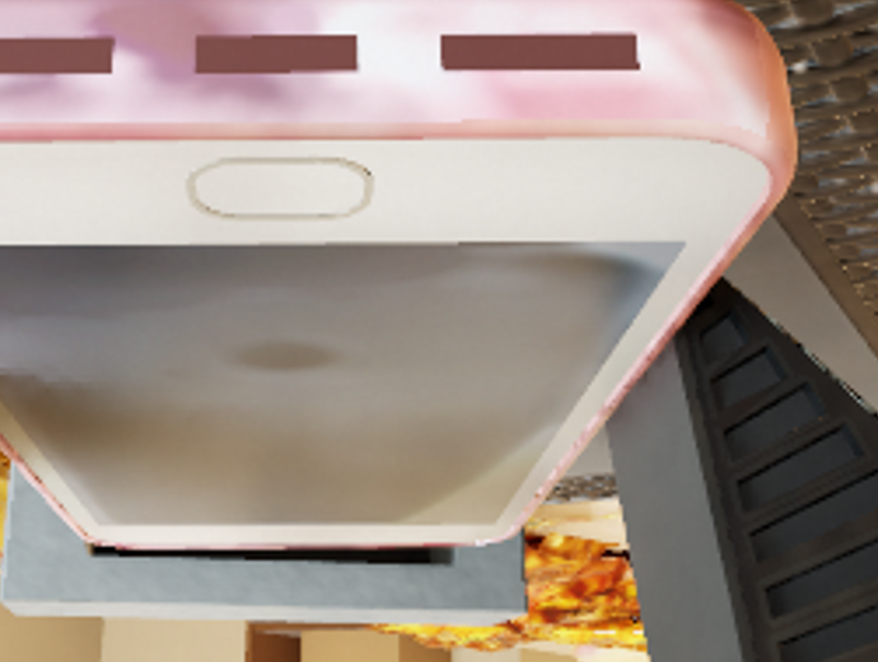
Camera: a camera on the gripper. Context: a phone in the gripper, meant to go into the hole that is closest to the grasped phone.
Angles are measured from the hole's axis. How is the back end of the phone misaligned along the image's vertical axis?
Tilted up
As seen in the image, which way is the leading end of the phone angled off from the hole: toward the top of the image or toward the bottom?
bottom
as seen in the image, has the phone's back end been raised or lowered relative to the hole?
it's been raised.
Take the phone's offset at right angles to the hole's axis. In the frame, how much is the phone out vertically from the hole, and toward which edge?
4 mm, toward the bottom edge
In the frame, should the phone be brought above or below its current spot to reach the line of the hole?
Above
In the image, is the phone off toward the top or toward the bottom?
Bottom
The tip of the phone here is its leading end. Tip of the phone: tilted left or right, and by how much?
Right by 6°
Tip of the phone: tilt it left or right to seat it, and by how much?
Left by 6°
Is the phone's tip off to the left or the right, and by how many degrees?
The right, 6°
